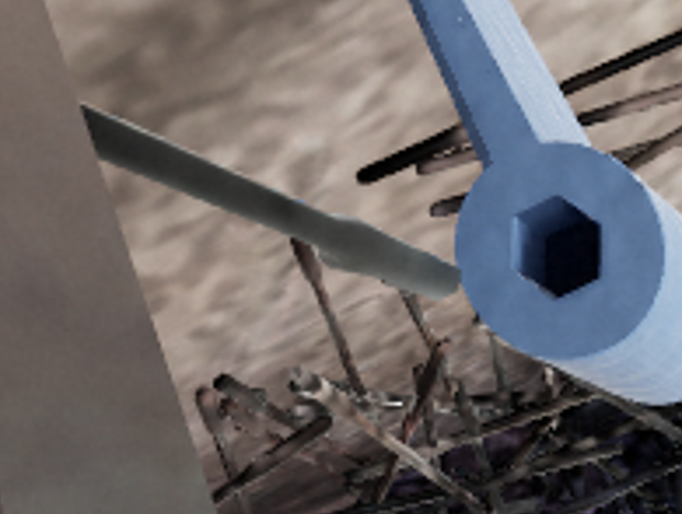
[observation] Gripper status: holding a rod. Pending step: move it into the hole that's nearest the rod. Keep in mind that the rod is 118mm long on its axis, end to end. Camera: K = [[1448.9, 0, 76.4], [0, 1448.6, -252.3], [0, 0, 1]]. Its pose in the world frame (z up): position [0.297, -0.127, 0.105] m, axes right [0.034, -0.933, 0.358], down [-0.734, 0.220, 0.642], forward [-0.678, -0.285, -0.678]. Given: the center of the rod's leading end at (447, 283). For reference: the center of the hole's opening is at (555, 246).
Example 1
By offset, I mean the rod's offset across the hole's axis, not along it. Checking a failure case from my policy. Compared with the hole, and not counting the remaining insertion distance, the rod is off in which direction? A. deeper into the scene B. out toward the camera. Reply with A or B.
A
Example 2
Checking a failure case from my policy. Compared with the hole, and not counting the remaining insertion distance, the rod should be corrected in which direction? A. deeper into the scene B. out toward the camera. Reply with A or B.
B
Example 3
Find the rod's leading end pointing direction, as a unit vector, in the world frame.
[-0.78, -0.62, -0.02]
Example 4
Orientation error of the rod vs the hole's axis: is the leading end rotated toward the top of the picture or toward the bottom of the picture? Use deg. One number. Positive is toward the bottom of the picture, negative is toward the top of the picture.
-1
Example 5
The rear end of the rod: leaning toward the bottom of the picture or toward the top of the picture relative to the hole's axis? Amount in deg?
1° down
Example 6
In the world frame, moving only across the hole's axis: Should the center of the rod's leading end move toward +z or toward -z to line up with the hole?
-z
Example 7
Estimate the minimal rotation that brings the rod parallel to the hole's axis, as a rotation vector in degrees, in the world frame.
[-1, 1, -1]
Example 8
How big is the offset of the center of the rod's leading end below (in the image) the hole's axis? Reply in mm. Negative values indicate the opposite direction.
7.8
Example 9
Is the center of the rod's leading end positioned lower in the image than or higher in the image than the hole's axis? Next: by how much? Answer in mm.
7.8 mm lower
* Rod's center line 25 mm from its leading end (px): (329, 231)
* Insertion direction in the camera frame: [0.55, 0.45, 0.71]
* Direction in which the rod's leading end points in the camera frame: [0.55, 0.42, 0.72]
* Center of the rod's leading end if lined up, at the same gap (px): (507, 215)
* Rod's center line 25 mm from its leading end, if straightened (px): (329, 224)
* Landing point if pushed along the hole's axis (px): (499, 309)
